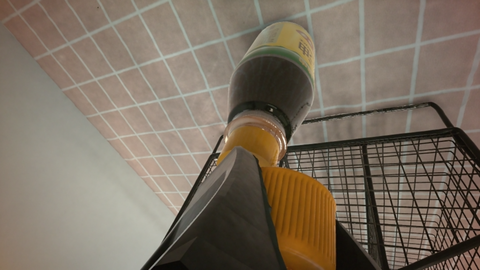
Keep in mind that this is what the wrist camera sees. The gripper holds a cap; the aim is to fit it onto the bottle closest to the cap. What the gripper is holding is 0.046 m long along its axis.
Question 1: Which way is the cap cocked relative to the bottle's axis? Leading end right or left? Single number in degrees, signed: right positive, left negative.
0
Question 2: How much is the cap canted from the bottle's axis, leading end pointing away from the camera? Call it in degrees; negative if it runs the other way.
-1
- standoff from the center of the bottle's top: 19.3 mm
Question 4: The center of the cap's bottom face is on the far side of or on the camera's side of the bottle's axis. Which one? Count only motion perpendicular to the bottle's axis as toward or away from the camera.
camera's side
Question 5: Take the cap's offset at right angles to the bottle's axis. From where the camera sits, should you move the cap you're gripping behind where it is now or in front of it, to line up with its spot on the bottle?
Behind
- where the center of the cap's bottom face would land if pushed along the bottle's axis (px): (286, 157)
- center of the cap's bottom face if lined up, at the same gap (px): (231, 211)
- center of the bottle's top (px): (244, 171)
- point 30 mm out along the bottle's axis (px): (222, 240)
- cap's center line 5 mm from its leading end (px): (277, 215)
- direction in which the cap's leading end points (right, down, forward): [0.27, -0.64, 0.72]
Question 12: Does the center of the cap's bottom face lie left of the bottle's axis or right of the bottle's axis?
right
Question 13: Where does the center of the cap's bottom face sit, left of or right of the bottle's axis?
right
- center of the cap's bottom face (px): (279, 200)
